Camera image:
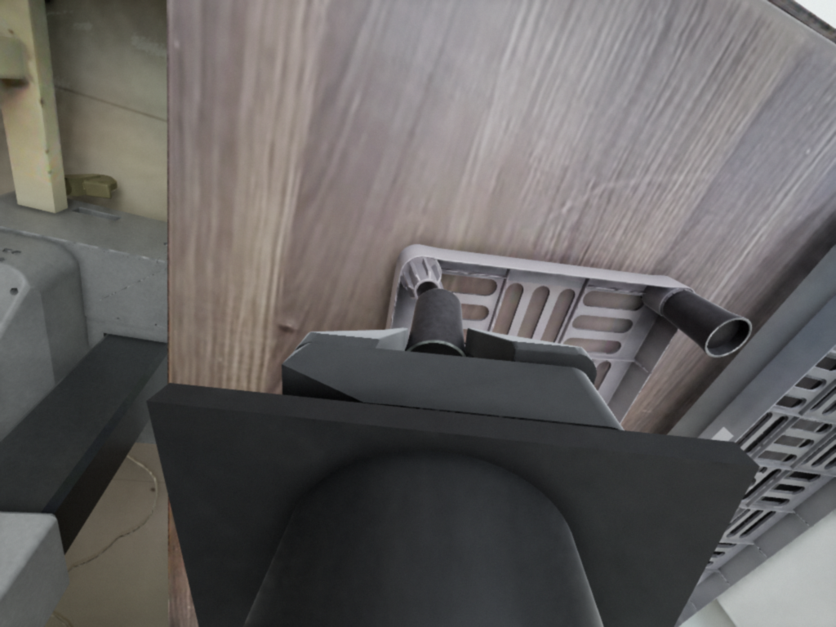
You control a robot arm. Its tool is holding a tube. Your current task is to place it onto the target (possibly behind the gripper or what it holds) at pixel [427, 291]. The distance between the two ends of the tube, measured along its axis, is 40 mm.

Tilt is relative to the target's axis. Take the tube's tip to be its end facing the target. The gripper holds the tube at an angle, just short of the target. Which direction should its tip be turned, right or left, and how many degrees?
Left, 14.9 degrees

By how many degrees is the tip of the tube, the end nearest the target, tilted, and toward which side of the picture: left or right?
14.9° to the right

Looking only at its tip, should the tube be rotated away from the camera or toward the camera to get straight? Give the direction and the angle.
Away from the camera, 4.1°

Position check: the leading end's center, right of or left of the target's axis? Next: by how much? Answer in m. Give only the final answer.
right, 0.003 m

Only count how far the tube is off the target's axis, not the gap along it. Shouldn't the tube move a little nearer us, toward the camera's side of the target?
Yes

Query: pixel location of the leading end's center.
[438, 305]

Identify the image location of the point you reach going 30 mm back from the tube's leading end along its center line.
[435, 348]

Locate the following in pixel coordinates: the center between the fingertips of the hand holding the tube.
[436, 342]

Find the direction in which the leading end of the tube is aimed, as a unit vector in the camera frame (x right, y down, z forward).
[0.08, -0.63, 0.77]

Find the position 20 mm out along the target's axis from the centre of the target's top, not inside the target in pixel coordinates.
[434, 311]

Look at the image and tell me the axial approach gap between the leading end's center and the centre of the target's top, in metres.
0.011 m

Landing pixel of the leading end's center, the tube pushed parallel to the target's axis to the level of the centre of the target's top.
[434, 295]
